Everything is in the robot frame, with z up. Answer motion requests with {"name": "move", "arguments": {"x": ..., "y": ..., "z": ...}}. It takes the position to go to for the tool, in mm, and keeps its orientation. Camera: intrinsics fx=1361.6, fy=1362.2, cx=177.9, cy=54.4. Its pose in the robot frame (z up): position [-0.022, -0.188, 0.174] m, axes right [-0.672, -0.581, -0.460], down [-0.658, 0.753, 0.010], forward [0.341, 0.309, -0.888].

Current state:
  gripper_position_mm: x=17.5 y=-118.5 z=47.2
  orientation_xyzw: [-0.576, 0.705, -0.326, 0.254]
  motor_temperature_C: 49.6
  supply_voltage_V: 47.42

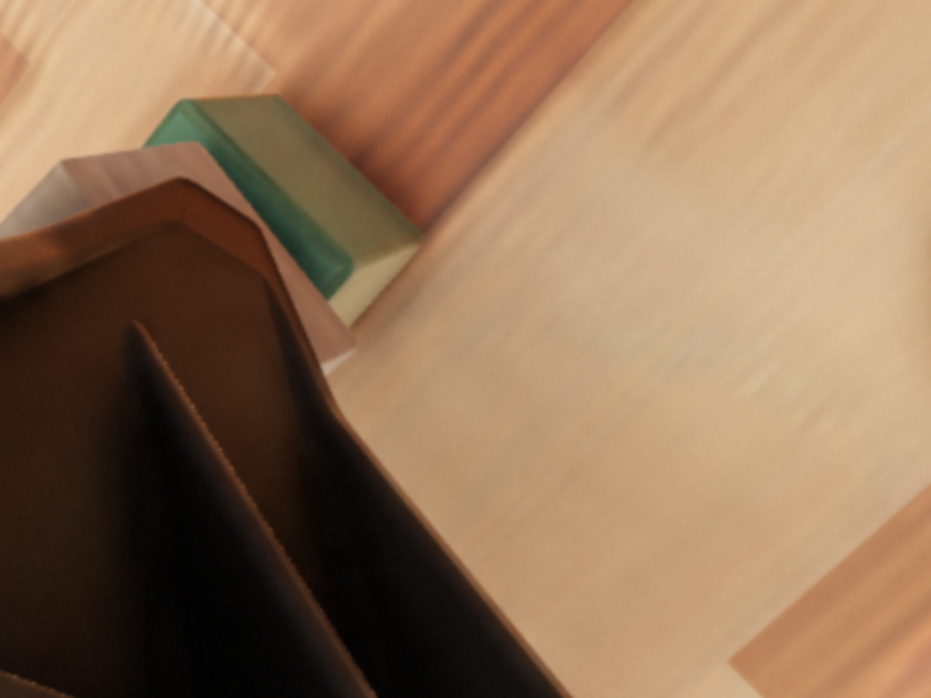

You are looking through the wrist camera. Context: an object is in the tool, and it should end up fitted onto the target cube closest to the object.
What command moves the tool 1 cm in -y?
{"name": "move", "arguments": {"x": 17.5, "y": -128.5, "z": 47.2}}
